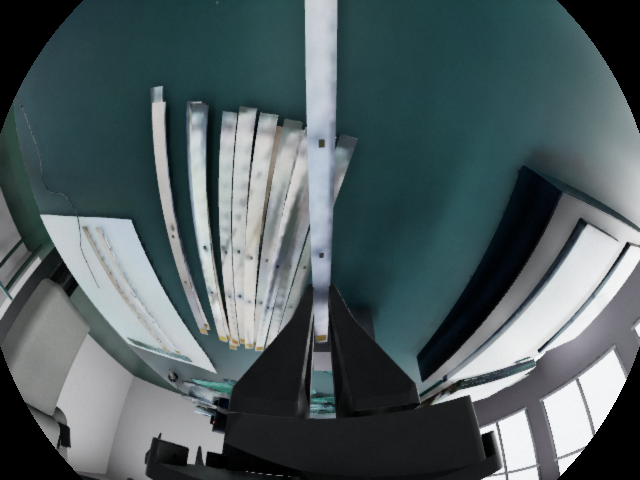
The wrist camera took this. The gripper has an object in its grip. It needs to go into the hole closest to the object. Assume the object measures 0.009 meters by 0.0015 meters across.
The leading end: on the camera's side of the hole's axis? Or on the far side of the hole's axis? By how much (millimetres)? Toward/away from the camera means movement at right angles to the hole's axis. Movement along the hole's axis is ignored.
0.1 mm to the far side
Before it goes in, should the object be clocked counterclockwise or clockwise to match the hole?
clockwise
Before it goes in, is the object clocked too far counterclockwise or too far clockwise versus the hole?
counterclockwise
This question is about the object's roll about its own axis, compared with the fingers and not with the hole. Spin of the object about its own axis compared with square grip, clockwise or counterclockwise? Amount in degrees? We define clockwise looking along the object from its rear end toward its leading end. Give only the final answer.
7° counterclockwise
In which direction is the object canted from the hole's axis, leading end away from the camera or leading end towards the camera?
Away
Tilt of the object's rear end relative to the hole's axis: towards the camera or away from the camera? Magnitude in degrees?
3° towards
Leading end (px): (321, 341)
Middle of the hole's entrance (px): (326, 344)
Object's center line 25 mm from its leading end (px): (321, 326)
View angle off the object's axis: 24°
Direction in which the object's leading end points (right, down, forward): [0.00, 0.76, 0.65]
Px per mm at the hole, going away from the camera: 1.1
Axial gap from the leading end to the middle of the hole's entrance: 3.8 mm
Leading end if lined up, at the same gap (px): (326, 341)
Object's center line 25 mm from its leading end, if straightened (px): (321, 324)
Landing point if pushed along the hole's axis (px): (321, 344)
